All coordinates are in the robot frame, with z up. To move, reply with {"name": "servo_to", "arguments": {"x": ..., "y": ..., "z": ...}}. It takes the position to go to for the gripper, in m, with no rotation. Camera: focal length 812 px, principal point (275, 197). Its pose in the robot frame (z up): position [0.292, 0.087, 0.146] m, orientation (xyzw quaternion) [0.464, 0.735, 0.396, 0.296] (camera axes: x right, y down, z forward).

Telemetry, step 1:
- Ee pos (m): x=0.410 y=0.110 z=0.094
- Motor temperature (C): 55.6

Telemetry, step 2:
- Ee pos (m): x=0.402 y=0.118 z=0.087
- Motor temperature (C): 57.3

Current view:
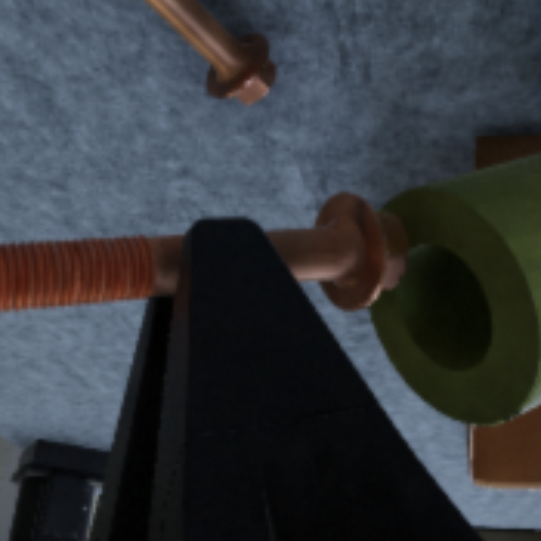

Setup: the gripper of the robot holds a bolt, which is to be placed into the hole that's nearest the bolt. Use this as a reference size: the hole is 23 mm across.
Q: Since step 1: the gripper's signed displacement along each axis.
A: x=-0.008 y=0.008 z=-0.007
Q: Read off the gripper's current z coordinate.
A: 0.087
